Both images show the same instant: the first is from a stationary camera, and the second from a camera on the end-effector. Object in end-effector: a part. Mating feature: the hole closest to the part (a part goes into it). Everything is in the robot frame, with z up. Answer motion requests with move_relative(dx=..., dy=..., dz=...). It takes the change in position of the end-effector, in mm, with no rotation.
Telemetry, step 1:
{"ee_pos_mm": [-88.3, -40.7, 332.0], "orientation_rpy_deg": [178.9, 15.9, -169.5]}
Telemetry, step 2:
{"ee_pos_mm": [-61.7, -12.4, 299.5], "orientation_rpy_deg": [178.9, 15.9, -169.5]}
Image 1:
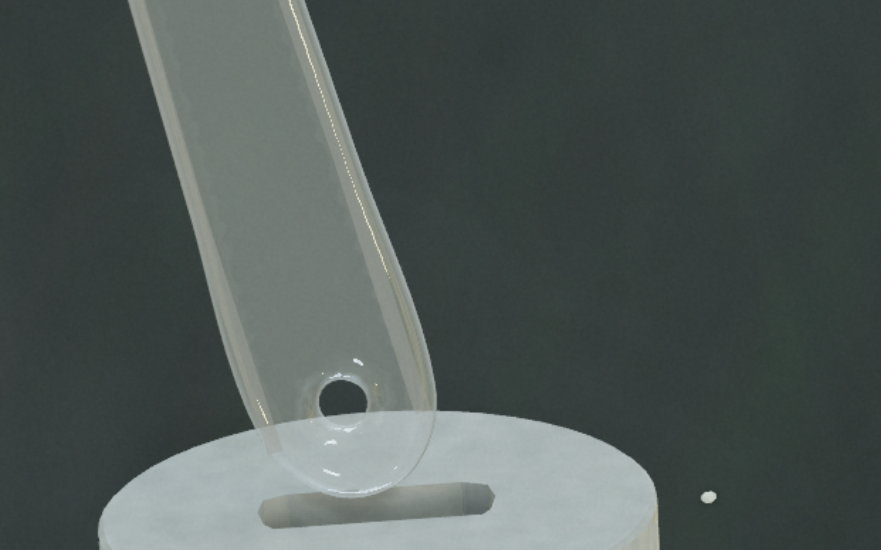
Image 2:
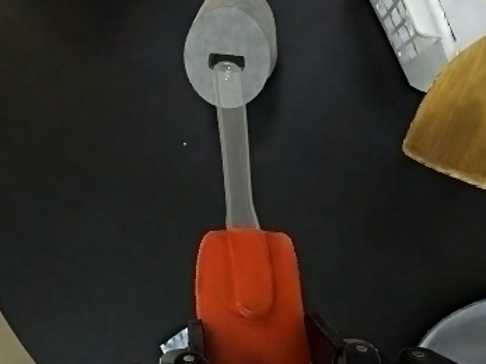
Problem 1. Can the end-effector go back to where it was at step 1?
move_relative(dx=-26.6, dy=-28.3, dz=32.5)
